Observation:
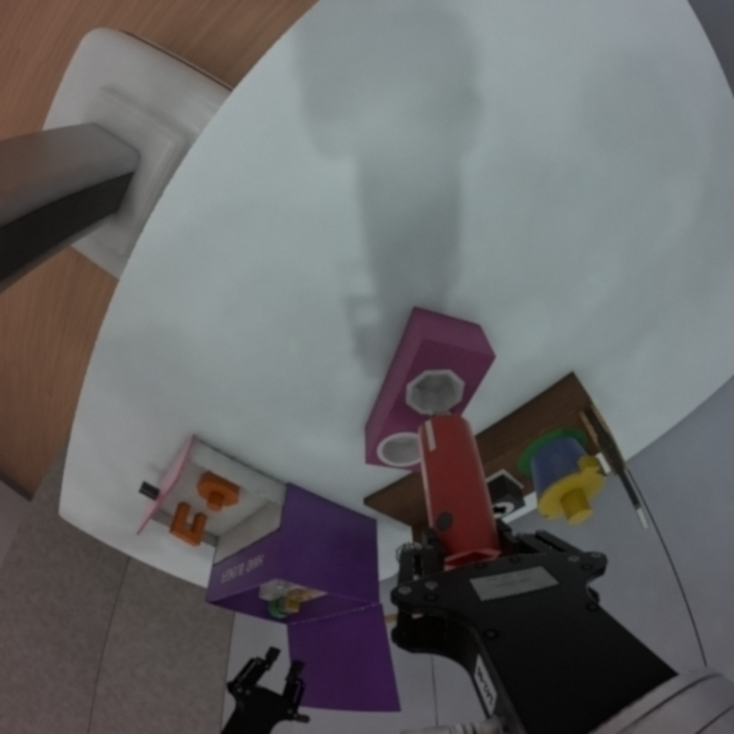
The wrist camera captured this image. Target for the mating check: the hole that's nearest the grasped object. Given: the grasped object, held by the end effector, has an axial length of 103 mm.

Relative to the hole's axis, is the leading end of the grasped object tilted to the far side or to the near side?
Near side

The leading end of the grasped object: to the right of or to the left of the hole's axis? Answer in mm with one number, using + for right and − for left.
0
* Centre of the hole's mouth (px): [435, 393]
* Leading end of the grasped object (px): [440, 413]
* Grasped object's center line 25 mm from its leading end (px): [446, 443]
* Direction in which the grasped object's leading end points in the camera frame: [-0.03, -0.68, 0.73]
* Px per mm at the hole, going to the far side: 1.0
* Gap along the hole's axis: 21 mm
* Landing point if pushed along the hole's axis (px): [435, 392]
